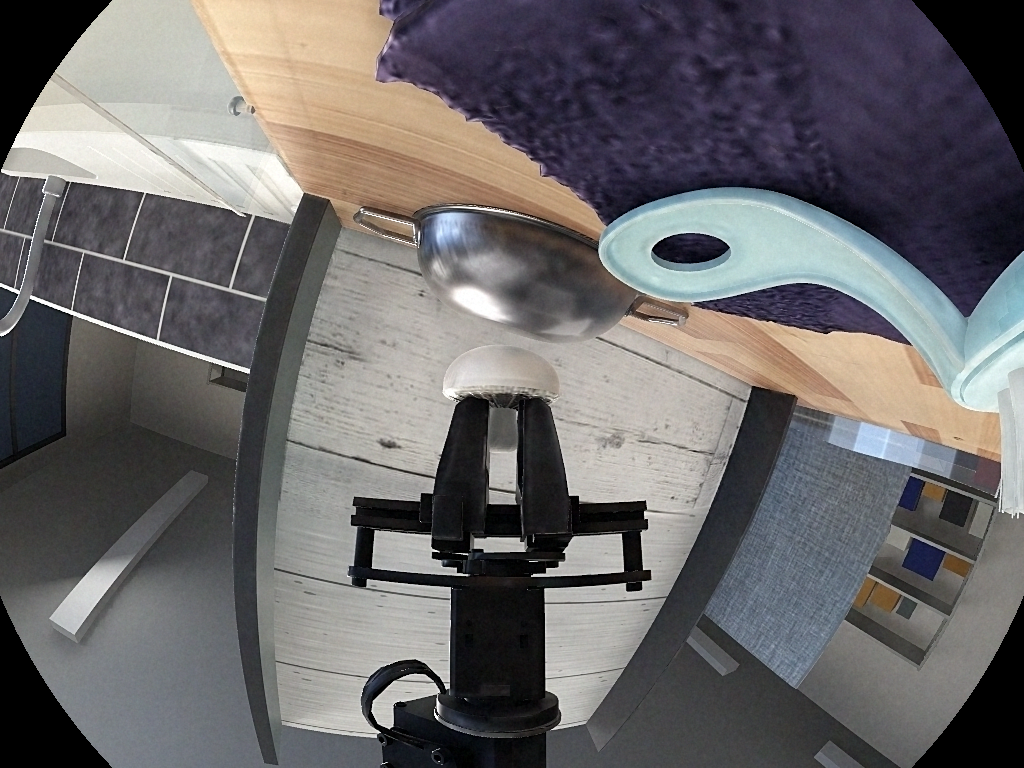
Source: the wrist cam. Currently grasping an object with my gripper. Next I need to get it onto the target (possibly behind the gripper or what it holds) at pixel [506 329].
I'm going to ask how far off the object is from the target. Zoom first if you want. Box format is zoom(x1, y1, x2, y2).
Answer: zoom(400, 250, 630, 480)
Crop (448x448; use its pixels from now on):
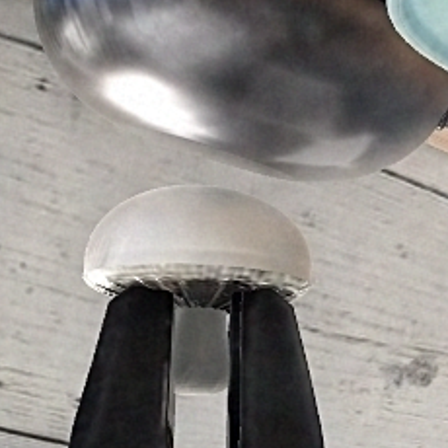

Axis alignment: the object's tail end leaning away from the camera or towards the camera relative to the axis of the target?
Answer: towards

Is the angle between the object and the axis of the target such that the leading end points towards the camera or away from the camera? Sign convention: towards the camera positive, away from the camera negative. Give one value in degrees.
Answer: -16

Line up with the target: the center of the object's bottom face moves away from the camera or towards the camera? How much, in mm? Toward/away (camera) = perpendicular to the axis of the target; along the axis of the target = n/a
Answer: Unclear from this view: somewhere between 11.0 mm towards and 15.0 mm away. I'd look again from closer, or from another side.

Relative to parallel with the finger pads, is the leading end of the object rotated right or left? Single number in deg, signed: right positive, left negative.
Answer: 3

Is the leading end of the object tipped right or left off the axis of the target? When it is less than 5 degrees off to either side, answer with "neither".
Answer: left

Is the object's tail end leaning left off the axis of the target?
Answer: no
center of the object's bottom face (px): x=203, y=196
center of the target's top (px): x=206, y=154
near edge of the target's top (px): x=208, y=147
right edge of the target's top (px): x=309, y=187
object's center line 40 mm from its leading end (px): x=191, y=394
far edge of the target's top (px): x=205, y=160
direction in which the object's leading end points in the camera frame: [0.05, -0.98, 0.19]
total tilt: 20 degrees
